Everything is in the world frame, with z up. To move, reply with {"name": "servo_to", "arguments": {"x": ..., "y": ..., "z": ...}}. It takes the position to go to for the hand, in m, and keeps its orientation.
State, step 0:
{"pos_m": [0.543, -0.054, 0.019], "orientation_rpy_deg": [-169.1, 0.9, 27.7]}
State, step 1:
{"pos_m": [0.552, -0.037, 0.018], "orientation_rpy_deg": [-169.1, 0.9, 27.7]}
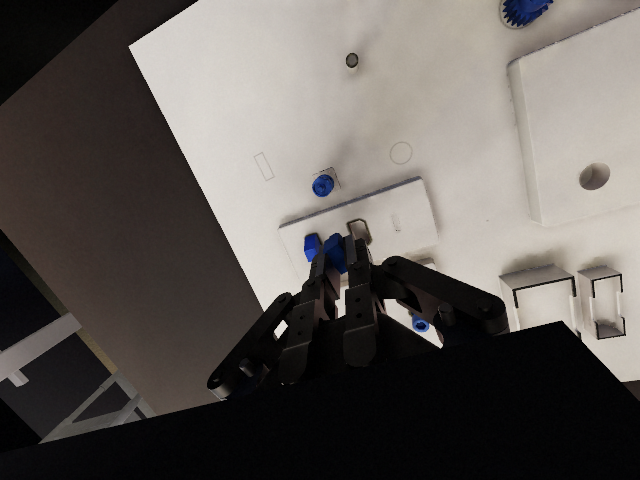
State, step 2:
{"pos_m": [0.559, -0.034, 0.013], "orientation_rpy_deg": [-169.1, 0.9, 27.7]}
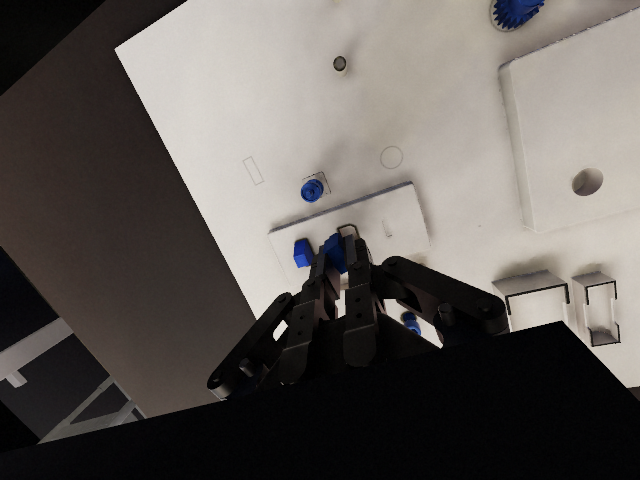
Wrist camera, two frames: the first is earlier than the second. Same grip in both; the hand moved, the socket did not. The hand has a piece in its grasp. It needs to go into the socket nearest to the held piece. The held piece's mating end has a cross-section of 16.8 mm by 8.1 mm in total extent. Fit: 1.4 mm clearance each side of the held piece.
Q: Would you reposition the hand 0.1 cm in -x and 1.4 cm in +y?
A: {"name": "servo_to", "arguments": {"x": 0.558, "y": -0.020, "z": 0.013}}

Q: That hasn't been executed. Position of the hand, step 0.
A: [0.543, -0.054, 0.019]
